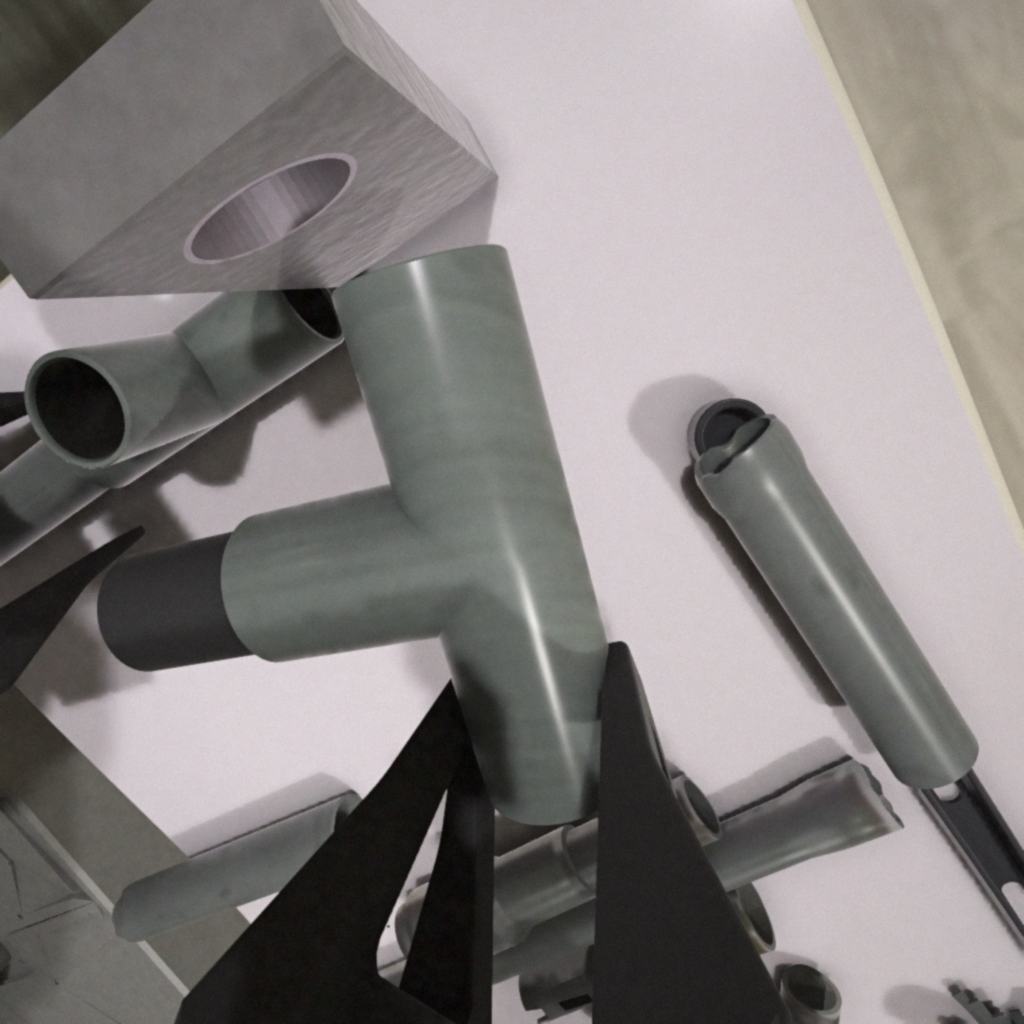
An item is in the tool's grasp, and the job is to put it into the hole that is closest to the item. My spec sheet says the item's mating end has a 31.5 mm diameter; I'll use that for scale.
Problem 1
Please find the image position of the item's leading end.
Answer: (419, 271)
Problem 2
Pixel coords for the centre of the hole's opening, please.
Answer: (273, 211)
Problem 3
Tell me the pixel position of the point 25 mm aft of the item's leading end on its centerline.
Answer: (458, 411)
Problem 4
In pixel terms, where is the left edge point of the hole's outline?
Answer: (196, 257)
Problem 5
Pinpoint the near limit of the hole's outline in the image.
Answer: (250, 186)
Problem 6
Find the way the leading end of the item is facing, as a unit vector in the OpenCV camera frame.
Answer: [-0.26, -0.94, -0.22]
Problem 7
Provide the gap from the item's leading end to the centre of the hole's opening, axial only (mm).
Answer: 23
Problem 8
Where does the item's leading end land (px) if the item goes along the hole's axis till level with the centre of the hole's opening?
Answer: (345, 144)
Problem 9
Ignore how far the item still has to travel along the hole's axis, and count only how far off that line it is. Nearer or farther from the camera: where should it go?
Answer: farther
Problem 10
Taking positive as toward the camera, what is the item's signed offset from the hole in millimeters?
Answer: +11 mm
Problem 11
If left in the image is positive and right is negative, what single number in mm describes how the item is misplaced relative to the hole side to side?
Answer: -17 mm
